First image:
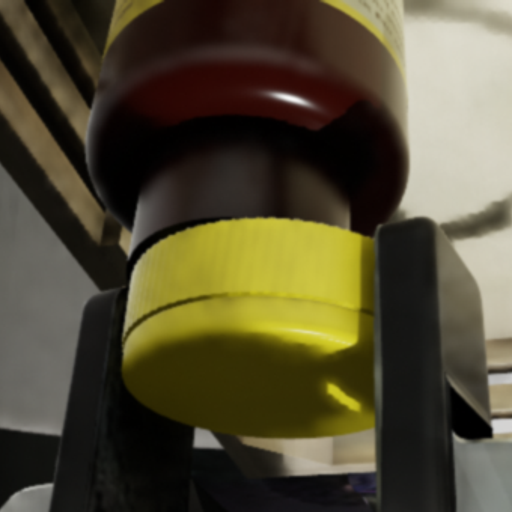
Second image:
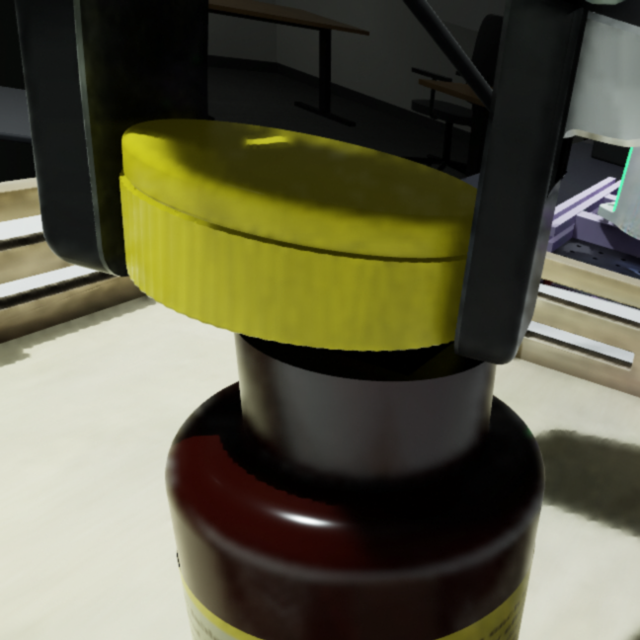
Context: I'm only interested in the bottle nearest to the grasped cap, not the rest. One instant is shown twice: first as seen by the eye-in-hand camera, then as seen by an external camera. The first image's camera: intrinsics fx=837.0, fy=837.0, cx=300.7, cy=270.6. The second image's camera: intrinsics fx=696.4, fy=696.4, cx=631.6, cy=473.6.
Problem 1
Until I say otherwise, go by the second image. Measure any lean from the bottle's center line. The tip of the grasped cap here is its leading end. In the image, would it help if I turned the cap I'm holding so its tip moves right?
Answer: Yes

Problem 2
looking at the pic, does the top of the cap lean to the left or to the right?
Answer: right

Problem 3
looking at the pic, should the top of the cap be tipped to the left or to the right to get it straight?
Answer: left

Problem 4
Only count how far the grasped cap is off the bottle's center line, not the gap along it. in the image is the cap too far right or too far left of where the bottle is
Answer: too far left

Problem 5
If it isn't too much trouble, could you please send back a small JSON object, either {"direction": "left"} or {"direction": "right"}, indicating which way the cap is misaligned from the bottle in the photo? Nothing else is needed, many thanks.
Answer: {"direction": "left"}

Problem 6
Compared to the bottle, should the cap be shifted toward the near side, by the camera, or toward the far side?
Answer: Toward the near side, 2.3 mm.

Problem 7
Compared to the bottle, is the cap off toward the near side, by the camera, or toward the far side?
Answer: Toward the far side, 2.3 mm.

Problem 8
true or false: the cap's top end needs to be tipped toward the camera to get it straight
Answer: true

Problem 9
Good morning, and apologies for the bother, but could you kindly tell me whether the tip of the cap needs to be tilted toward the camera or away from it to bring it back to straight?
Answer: Away

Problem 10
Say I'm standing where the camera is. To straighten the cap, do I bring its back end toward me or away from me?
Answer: Toward
